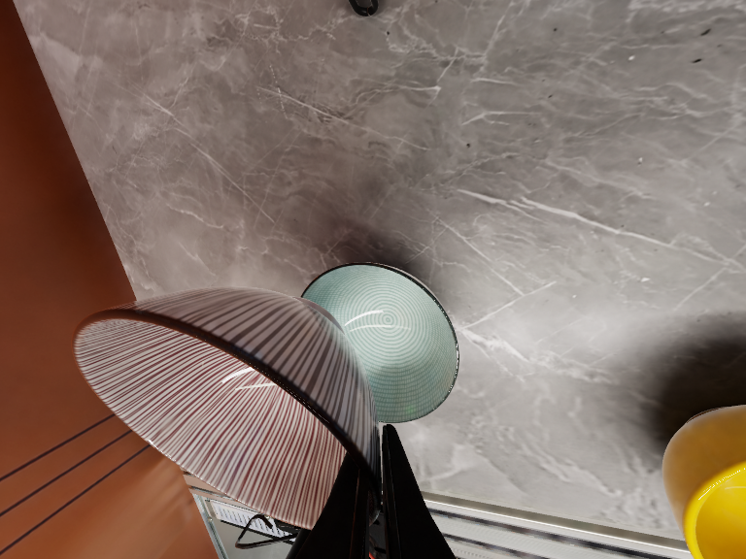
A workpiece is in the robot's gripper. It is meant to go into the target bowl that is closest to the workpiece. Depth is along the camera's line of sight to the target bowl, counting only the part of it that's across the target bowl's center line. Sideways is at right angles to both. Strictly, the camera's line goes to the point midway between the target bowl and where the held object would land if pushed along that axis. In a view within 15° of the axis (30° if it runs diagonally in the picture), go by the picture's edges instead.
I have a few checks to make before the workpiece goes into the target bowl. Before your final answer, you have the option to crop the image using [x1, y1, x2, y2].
[160, 130, 560, 530]
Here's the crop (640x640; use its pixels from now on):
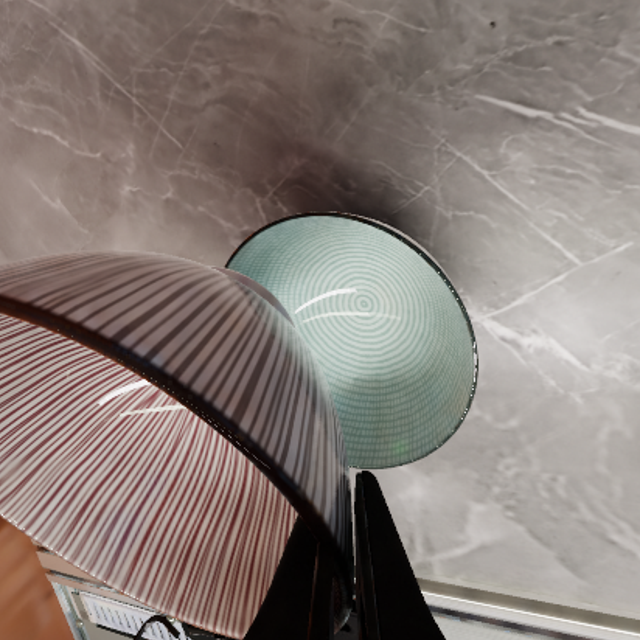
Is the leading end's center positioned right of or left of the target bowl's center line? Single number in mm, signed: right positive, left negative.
-32.4
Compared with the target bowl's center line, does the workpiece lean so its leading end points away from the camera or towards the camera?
towards
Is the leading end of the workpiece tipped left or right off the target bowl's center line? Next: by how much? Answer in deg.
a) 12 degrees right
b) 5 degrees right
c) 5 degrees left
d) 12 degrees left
d
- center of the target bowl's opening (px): [331, 349]
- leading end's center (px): [232, 325]
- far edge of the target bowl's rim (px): [259, 415]
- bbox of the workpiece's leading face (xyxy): [168, 263, 300, 377]
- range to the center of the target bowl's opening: 16.7 cm
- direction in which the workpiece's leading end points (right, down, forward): [0.28, -0.48, 0.83]
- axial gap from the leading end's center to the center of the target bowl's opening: 30.5 mm
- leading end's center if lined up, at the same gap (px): [299, 393]
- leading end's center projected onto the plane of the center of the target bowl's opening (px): [275, 293]
